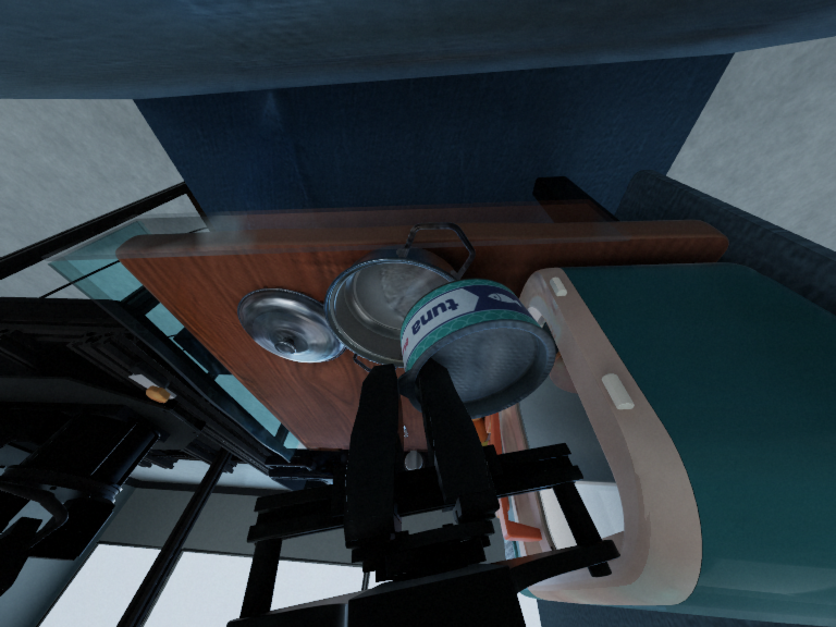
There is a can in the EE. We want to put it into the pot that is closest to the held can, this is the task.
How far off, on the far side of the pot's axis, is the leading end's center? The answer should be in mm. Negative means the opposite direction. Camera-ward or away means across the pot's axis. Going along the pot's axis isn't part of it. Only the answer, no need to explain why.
-23.5
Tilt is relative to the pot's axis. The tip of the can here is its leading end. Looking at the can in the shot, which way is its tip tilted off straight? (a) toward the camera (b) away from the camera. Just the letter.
b
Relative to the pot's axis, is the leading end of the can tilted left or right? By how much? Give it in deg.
left, 13°
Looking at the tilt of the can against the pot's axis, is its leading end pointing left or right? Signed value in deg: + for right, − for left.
-13
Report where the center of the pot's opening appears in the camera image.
(400, 324)
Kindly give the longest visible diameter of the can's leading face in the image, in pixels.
125 px
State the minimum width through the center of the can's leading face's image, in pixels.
88 px
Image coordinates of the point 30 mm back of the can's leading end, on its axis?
(480, 376)
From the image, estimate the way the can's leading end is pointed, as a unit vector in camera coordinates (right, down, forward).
[-0.16, -0.61, 0.78]
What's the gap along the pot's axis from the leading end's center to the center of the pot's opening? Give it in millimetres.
24.7 mm
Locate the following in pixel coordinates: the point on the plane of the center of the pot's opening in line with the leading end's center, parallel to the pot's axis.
(458, 300)
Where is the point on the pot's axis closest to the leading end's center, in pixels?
(395, 354)
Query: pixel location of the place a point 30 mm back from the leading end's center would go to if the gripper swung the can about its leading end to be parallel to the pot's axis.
(464, 380)
